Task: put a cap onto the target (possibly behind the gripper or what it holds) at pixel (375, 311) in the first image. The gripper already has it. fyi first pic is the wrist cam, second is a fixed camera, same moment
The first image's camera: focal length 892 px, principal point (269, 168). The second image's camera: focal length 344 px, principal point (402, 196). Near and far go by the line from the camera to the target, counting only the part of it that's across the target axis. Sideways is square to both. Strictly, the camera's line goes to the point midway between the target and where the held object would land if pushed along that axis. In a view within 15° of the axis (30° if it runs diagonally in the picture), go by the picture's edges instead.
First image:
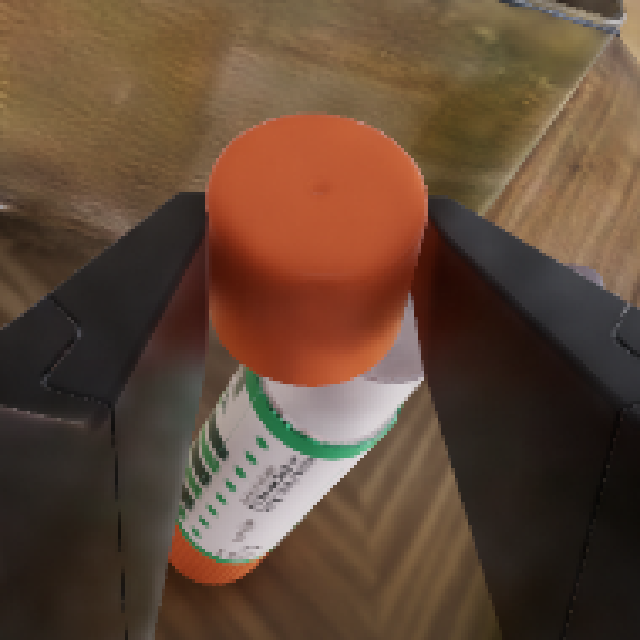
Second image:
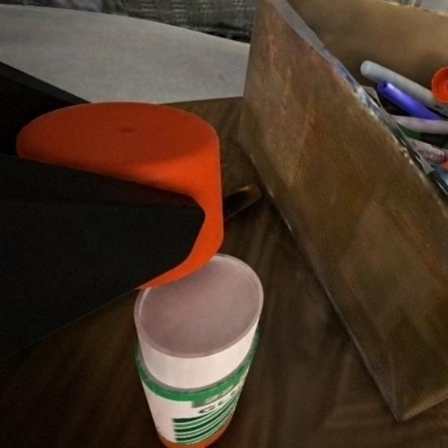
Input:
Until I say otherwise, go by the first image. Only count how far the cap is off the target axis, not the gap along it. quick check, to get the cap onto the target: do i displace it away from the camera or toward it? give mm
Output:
away from the camera, 11.2 mm

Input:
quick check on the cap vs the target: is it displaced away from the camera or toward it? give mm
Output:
toward the camera, 11.2 mm

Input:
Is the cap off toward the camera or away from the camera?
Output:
toward the camera

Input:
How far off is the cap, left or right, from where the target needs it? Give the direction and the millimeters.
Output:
8.7 mm left

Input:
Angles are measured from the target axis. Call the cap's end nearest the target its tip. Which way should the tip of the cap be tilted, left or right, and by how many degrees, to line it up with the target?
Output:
Left, 14 degrees
